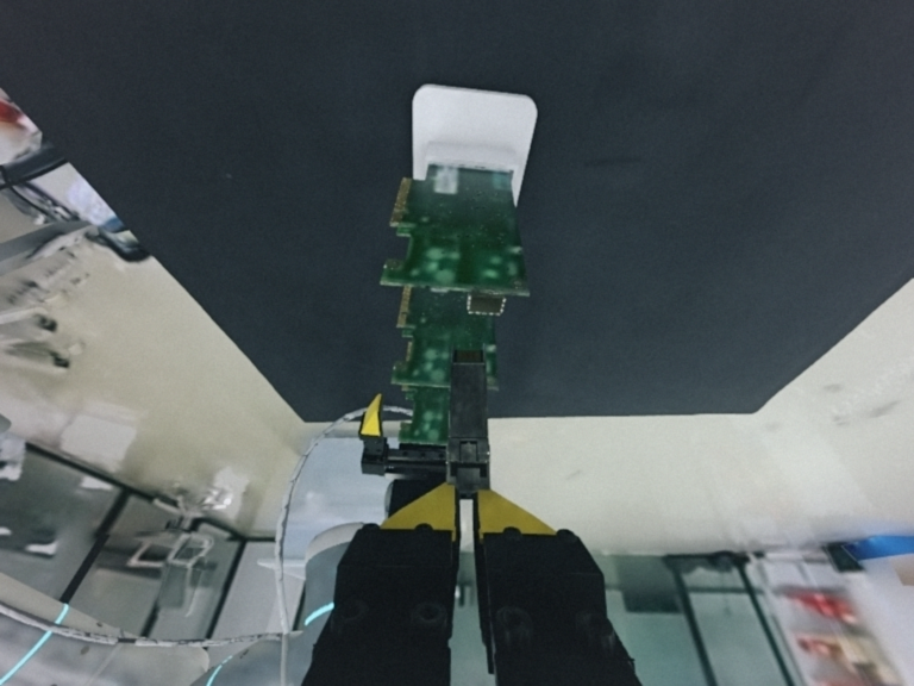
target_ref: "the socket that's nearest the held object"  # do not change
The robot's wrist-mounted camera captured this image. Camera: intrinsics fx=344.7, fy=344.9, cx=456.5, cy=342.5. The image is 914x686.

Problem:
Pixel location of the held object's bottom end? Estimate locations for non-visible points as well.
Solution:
(468, 348)
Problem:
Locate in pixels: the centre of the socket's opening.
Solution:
(486, 305)
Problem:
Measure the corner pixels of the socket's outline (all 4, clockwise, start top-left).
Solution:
(471, 295), (504, 297), (500, 314), (468, 311)
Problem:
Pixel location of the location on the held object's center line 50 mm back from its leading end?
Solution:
(468, 473)
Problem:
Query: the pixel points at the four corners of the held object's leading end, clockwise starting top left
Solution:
(451, 342), (485, 341), (485, 354), (452, 354)
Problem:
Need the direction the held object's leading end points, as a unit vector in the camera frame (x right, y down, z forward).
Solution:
[0.02, -0.79, 0.61]
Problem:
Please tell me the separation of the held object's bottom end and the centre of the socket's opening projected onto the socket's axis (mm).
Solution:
19.9 mm
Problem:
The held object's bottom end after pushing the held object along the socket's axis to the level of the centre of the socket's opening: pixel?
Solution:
(469, 313)
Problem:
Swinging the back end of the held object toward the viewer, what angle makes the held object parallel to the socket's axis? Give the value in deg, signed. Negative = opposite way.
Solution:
3
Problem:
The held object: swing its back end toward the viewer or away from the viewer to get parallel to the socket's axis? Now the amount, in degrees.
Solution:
toward, 3 deg
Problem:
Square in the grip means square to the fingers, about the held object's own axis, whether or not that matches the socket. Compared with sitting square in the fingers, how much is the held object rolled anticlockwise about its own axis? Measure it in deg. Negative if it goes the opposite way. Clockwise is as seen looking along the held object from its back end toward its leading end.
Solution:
3
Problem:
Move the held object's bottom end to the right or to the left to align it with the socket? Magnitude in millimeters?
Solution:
right, 7.5 mm
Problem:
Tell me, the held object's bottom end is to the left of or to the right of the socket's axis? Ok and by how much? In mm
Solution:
left, 7.5 mm
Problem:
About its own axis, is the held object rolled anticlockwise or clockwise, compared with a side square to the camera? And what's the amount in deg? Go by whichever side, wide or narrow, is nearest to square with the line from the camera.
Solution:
anticlockwise, 1 deg
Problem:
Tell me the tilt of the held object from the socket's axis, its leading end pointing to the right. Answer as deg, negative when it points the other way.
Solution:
0
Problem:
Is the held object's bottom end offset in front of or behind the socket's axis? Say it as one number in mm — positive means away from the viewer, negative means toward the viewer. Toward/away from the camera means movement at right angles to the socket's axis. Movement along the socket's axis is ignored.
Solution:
5.1
